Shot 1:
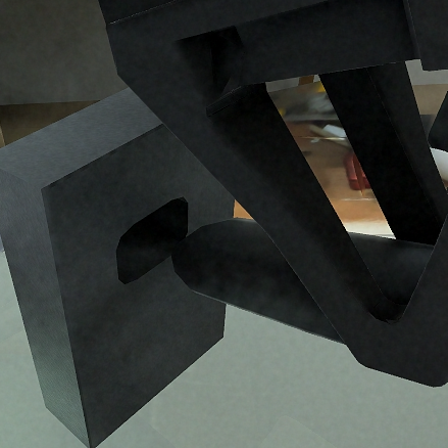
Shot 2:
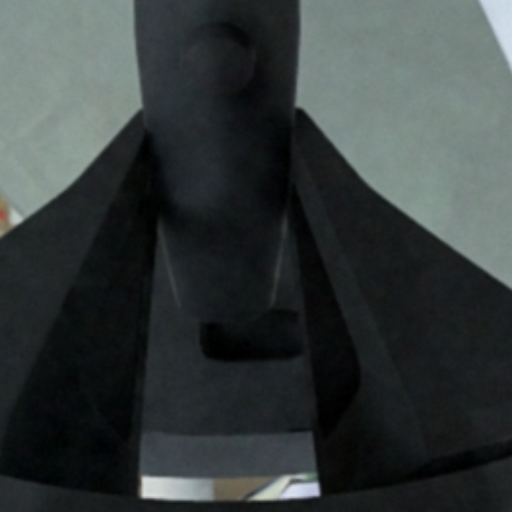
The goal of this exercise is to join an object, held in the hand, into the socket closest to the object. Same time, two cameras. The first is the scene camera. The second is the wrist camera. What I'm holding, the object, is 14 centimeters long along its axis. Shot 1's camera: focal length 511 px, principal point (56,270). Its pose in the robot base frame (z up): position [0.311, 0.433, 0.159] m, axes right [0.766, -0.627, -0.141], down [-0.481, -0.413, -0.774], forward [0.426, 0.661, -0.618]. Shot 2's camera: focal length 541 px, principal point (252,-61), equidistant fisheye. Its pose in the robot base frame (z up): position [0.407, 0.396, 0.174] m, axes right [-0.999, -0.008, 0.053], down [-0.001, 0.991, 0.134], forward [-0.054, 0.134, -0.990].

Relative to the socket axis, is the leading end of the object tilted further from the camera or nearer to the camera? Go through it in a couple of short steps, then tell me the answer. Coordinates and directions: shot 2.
Leading end at (225,307)
50 mm back along its center line: (222,187)
If it were straight, that would be at (222,154)
The difference has a component of 28.3 px nearer to the camera
At about 2.42 px/mm, that's 28.3 / 2.42 = 11.7 mm
Its back end leans asin(11.7 / 50) = 14° that way, so its leading end points further from the camera
Final answer: further
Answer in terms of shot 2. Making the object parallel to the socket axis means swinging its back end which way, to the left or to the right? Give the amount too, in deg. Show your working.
Leading end at (225,307)
50 mm back along its center line: (222,187)
If it were straight, that would be at (222,154)
The difference has a component of 1.3 px to the right
At about 4.68 px/mm, that's 1.3 / 4.68 = 0.3 mm
Its back end leans asin(0.3 / 50) = 0° that way
Final answer: 0°
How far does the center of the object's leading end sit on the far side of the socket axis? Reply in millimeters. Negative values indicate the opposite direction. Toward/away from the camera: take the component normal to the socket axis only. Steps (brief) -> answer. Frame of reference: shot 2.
Shot 2: leading end at (225,307), socket at (254,334)
Shot 1: leading end at (193,249), socket at (154,240)
Let g be the gap along the axis, d the offset away from shot 2's camera, and s the offset to the right in shot 2
s ≈ -7.6 mm
In shot 2 it looks 7.5 mm out along the axis: 0.65 g + 0.76 d + 0.03 s = 7.5
In shot 1 it looks -2.8 mm across the axis (down is positive): 0.73 d + 0.68 s = -2.8
Solving: g = 8.1 mm, d = 3.2 mm
Final answer: 3.2
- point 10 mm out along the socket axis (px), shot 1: (181,254)
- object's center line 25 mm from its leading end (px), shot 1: (272,267)
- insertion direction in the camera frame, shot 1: [-0.63, -0.41, 0.66]
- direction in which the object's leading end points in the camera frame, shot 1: [-0.58, -0.22, 0.79]
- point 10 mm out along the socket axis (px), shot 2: (254,311)
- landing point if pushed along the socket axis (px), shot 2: (225,326)
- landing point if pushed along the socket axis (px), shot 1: (171,238)
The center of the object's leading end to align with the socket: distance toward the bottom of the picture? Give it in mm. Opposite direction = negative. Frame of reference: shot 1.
2.7
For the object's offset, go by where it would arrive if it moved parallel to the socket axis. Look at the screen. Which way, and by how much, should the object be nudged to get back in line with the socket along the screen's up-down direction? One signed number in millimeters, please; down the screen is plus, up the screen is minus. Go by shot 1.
+2.7 mm
